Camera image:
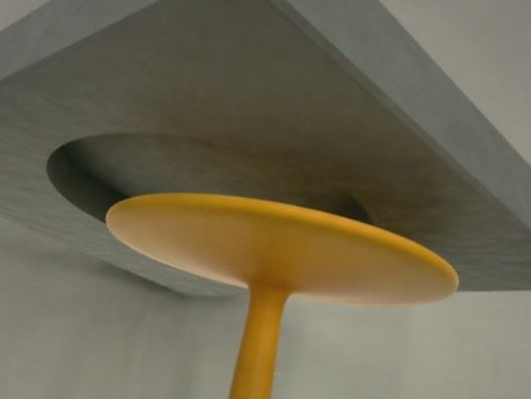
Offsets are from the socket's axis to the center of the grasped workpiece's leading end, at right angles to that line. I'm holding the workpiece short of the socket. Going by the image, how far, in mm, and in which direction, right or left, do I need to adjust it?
17 mm, left

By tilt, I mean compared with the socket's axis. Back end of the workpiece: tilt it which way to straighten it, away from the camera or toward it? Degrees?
Toward the camera, 4°

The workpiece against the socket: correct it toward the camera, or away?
away

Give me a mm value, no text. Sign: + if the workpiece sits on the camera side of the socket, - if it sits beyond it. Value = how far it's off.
6

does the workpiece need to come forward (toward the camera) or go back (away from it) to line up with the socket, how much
back, 6 mm
